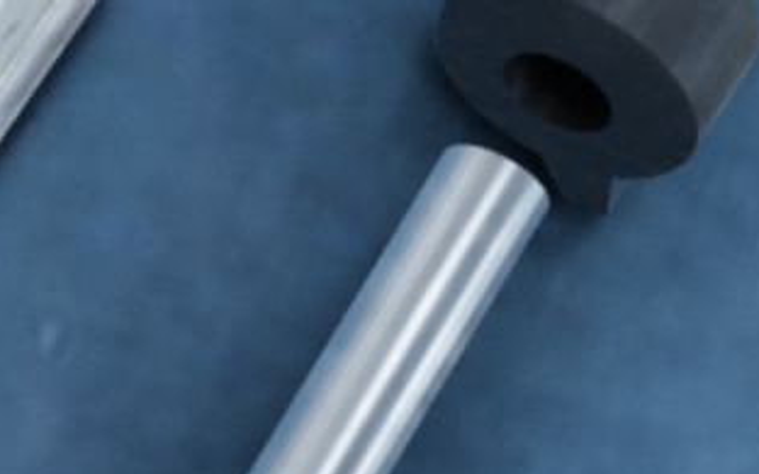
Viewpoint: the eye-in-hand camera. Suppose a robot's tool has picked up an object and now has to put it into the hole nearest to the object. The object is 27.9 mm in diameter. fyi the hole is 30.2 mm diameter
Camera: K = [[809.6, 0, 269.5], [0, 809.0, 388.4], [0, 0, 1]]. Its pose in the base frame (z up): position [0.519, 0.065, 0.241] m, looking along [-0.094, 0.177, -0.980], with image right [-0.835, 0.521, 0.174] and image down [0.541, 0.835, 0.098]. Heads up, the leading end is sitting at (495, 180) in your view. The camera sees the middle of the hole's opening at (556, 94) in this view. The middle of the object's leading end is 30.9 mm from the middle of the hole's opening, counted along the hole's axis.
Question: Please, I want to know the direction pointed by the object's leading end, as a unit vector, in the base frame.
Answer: [-0.90, -0.43, -0.04]

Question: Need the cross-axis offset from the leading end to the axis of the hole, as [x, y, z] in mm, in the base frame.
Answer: [-1.6, 3.6, -10.2]

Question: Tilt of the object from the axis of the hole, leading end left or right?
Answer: left

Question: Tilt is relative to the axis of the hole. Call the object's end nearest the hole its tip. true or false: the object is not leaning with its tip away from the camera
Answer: false

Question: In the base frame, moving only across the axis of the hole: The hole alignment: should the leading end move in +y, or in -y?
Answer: +y

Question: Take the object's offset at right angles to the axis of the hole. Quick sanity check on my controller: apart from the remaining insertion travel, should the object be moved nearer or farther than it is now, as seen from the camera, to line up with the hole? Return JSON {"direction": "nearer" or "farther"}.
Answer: {"direction": "farther"}

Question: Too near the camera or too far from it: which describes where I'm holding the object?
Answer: Too near the camera.

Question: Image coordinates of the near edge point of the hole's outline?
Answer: (574, 66)

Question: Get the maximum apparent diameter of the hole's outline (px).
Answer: 120

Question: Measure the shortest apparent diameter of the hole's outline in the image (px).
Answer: 61

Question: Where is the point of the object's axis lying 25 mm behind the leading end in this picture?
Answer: (442, 268)

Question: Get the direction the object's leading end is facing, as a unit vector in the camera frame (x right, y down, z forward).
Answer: [0.52, -0.85, 0.05]

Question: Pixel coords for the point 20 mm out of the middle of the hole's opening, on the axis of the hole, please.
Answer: (512, 159)

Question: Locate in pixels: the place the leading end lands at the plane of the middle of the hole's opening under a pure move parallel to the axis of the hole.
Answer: (565, 73)

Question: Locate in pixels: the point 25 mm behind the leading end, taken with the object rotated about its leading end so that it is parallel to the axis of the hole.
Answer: (438, 267)

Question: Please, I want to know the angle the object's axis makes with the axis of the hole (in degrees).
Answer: 3
